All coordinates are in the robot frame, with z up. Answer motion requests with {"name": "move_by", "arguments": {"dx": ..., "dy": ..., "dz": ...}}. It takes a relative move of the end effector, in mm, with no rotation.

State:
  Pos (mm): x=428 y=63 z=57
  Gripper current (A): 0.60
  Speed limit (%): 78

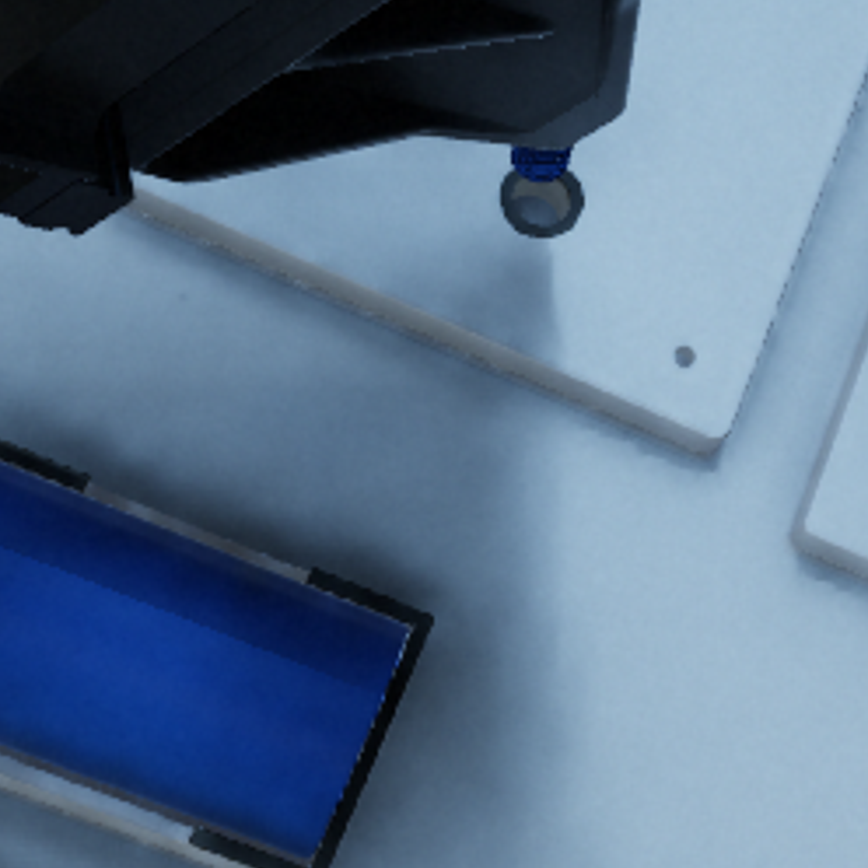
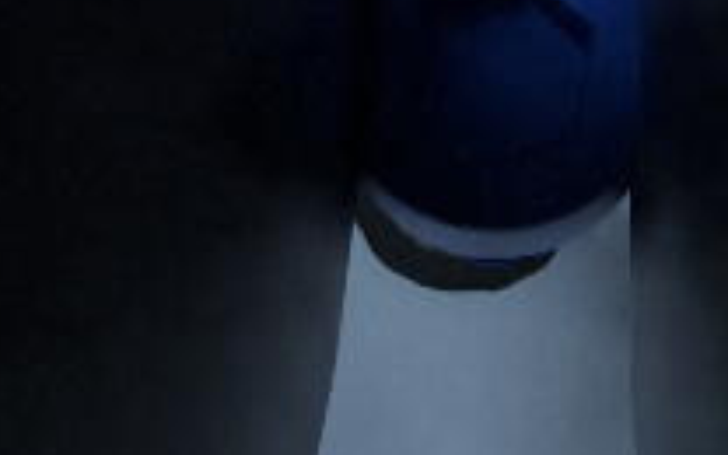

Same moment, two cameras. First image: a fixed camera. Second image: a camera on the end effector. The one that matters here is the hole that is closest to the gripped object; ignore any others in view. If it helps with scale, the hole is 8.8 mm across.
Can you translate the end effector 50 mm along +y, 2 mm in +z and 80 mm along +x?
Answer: {"name": "move_by", "arguments": {"dx": 80, "dy": 50, "dz": 2}}
